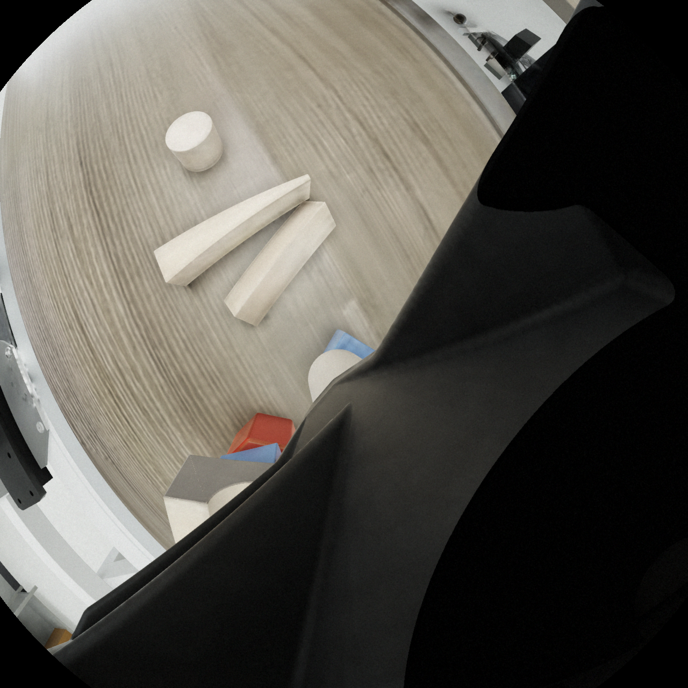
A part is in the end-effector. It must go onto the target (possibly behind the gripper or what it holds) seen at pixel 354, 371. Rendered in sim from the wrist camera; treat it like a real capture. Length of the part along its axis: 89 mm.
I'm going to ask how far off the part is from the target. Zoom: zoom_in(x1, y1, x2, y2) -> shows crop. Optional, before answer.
zoom_in(230, 290, 440, 500)
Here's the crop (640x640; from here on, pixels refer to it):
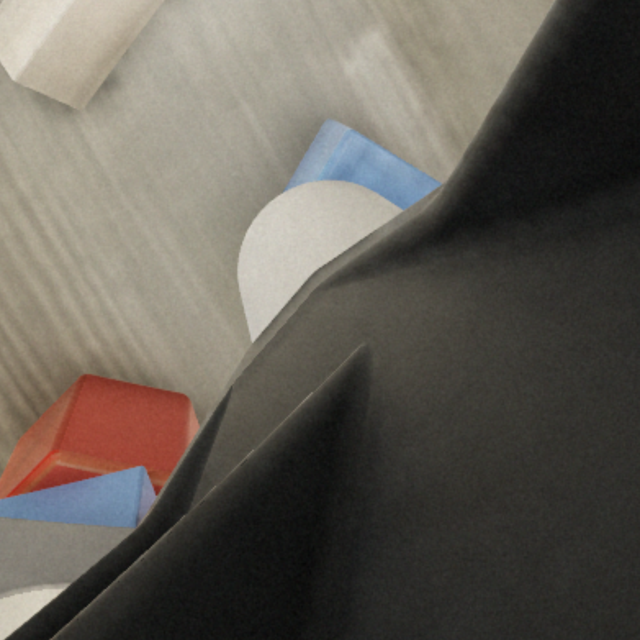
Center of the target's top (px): [380, 248]
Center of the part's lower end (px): [328, 269]
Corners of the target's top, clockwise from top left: [349, 126], [497, 216], [408, 362], [258, 280]
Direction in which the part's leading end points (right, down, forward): [-0.17, -0.10, 0.98]
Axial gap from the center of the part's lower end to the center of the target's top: 2 mm
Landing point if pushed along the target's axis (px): [326, 266]
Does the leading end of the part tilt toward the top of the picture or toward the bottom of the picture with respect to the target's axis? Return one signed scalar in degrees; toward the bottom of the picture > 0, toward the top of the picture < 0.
1
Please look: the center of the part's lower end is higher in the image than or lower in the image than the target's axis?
Lower
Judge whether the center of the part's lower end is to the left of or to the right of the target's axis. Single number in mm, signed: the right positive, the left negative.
-9
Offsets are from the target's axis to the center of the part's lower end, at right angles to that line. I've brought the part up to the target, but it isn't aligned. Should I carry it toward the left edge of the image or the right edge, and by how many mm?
The right edge, 9 mm
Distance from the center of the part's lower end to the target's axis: 9 mm
